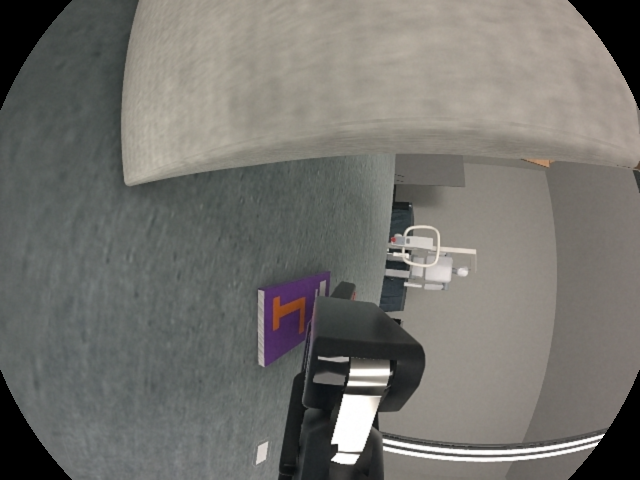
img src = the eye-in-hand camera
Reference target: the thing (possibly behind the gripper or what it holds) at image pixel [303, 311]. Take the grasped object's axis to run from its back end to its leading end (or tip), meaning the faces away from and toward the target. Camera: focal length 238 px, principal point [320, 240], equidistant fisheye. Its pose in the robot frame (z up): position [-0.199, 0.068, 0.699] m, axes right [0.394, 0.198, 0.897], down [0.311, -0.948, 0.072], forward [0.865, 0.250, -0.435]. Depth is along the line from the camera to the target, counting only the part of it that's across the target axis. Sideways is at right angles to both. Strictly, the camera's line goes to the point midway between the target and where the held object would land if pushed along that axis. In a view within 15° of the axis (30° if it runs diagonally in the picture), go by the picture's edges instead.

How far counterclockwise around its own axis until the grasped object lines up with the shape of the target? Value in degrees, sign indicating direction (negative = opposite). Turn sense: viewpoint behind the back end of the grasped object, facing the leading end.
-3
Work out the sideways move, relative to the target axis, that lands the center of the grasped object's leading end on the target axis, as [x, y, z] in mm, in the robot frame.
[-4.7, 9.0, 0.0]
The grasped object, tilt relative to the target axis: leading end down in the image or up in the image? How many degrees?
up, 1°
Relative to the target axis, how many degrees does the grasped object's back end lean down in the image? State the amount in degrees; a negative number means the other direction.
1
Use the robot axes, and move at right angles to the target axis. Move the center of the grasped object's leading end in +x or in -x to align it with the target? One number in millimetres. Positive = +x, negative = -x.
-5
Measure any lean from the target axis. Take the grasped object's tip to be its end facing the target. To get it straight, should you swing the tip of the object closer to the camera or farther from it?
farther
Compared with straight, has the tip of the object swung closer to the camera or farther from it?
closer
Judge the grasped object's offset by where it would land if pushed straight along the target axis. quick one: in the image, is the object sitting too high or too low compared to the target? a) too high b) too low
b
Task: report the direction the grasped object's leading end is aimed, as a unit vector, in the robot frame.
[-0.22, 0.04, -0.97]
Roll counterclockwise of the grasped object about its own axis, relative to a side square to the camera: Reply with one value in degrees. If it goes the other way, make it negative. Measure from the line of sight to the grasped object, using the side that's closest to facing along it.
27
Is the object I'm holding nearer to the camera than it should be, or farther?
It's farther than it should be.
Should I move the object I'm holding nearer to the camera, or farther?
I should move it nearer.
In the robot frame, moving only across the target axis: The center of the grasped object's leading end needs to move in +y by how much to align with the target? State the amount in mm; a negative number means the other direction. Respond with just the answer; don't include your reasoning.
9
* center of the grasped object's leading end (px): [322, 326]
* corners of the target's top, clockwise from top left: [264, 289], [330, 270], [326, 324], [264, 368]
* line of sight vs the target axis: 63°
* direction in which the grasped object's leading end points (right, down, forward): [-0.95, -0.18, 0.24]
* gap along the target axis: 19 mm
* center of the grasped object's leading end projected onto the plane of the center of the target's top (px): [303, 321]
